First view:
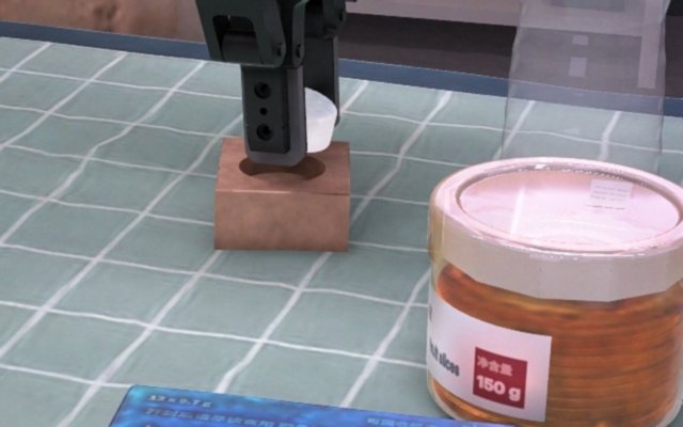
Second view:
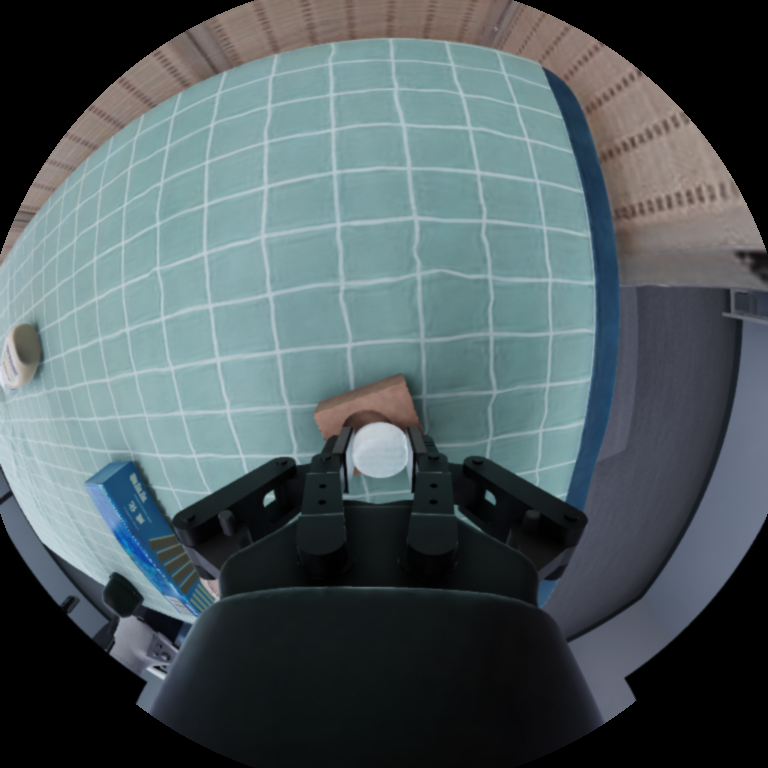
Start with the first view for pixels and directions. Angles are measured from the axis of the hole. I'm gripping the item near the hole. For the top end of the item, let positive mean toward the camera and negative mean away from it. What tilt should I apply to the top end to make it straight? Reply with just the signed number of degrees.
-6
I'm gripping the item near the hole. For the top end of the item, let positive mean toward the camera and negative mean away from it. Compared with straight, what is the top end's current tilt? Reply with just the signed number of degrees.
6
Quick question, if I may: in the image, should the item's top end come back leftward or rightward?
It should come back 12° leftward.
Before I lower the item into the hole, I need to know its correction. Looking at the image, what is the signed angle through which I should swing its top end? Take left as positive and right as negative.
12°
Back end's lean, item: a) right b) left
a
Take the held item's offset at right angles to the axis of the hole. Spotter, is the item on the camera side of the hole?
No
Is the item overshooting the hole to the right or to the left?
right
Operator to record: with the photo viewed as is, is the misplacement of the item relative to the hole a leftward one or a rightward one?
Rightward
